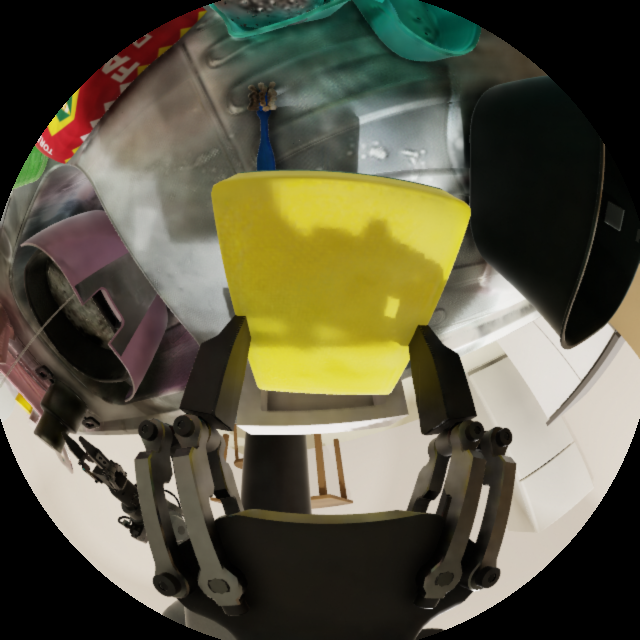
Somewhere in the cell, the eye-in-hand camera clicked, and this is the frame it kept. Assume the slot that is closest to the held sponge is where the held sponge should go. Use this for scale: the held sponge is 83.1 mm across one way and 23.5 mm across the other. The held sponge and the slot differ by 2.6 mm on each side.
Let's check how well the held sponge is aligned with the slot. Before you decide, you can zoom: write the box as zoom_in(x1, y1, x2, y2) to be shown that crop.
zoom_in(160, 120, 510, 470)
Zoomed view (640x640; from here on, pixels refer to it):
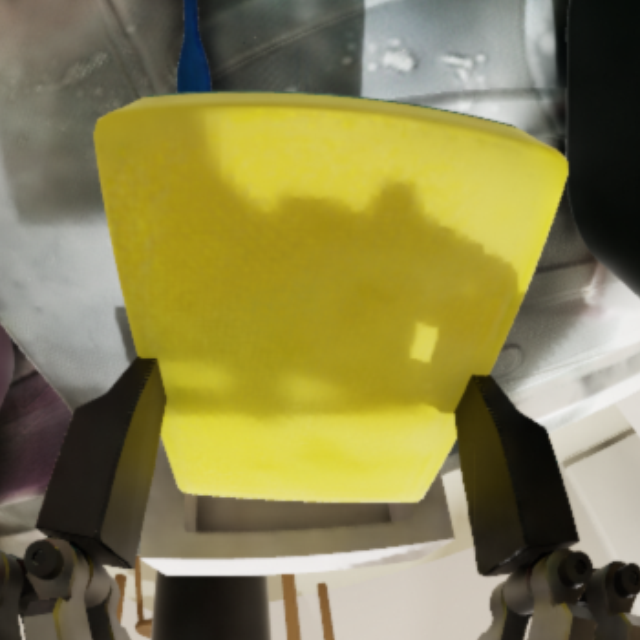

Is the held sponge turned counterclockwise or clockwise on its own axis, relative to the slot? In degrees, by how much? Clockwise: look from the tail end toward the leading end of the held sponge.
clockwise, 6°

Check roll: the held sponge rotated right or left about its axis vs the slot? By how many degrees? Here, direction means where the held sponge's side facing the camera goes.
left, 6°

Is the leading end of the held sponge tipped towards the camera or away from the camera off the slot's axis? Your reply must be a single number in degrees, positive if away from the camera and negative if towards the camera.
-10

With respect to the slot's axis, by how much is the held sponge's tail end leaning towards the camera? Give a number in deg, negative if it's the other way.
-10

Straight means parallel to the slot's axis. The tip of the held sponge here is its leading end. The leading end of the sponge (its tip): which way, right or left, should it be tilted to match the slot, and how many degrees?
Left, 3°

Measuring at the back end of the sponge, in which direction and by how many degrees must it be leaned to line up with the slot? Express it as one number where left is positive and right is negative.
-3°

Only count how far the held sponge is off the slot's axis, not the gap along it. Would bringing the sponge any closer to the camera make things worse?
No
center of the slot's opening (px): (299,493)
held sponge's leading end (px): (301,473)
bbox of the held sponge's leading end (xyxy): [180, 439, 419, 504]
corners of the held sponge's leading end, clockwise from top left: (192,439), (410,449), (419,504), (180,494)
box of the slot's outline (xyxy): [183, 453, 415, 532]
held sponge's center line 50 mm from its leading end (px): (313,371)
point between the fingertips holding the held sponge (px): (315,328)
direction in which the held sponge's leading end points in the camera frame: [-0.04, 0.72, 0.69]
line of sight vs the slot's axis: 19°
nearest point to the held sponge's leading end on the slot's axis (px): (303,478)
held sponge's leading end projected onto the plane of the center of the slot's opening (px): (298,489)
